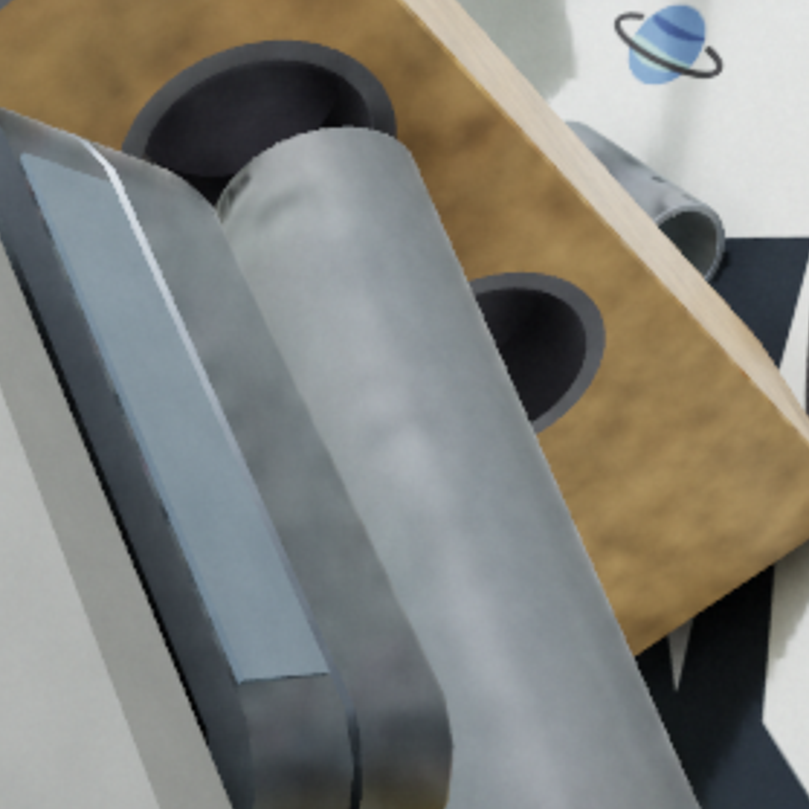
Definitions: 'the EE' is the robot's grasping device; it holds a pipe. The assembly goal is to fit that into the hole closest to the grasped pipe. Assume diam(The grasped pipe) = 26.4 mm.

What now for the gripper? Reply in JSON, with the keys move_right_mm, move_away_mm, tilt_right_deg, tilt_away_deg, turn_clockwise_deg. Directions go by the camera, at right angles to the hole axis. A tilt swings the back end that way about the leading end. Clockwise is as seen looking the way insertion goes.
{"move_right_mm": -4.7, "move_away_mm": -2.6, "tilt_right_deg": 1, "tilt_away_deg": -9, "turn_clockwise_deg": 0}
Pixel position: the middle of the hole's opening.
(259, 158)
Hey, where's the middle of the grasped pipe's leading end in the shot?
(315, 200)
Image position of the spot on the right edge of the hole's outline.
(371, 114)
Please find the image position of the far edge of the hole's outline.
(291, 239)
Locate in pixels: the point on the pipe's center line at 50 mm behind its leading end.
(450, 557)
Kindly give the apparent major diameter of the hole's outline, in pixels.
241 px
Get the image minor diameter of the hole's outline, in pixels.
181 px
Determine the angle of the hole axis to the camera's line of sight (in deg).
41 degrees
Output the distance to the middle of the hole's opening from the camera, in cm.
23.3 cm
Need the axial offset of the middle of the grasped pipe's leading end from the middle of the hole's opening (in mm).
8.2 mm
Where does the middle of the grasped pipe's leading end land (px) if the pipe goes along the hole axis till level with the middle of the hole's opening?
(299, 159)
